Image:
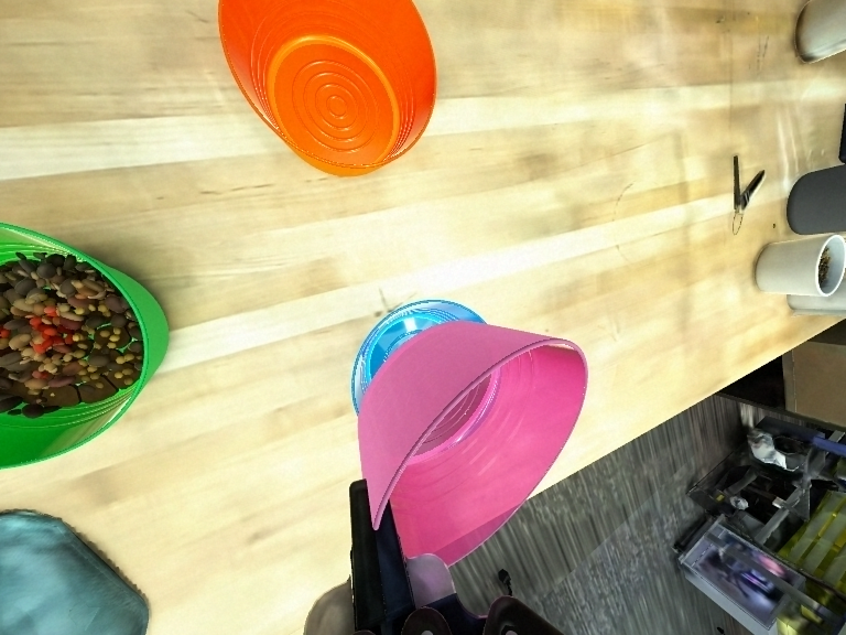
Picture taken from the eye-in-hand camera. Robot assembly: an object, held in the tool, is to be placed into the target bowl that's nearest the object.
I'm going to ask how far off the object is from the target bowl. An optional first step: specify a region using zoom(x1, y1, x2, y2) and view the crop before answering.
zoom(250, 170, 620, 540)
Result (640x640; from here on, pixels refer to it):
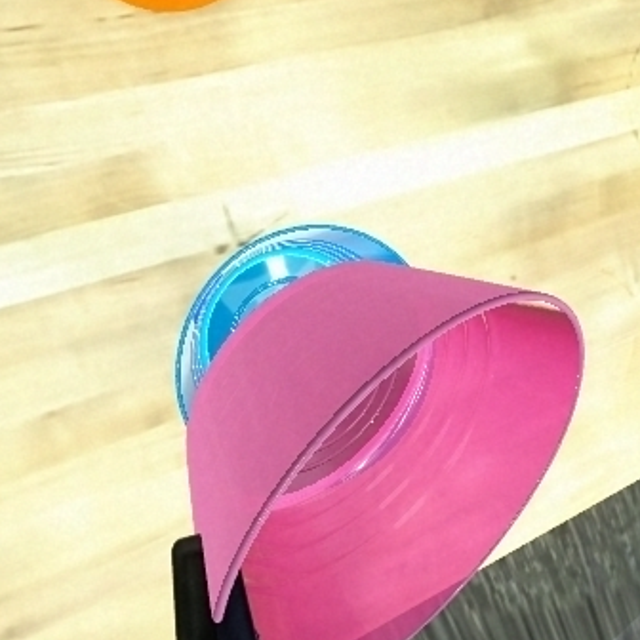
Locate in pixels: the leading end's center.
(323, 390)
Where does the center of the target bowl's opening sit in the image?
(317, 363)
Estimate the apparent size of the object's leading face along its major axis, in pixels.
295
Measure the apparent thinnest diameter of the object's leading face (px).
182
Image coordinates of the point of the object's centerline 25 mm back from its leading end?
(372, 442)
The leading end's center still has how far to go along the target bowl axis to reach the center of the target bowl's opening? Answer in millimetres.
44 mm
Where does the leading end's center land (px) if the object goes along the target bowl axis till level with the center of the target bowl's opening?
(285, 348)
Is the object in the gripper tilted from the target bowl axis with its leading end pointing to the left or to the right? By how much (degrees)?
15° left
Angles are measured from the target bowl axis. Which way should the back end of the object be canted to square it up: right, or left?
It should be canted left.
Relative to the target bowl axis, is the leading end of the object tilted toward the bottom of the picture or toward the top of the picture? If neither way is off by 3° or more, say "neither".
up
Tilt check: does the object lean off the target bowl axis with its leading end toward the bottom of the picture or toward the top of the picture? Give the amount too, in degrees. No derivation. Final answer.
16° up
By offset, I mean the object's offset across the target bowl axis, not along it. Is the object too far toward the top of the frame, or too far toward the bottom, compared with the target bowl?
Too far toward the top
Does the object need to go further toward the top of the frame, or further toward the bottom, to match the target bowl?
Further toward the bottom
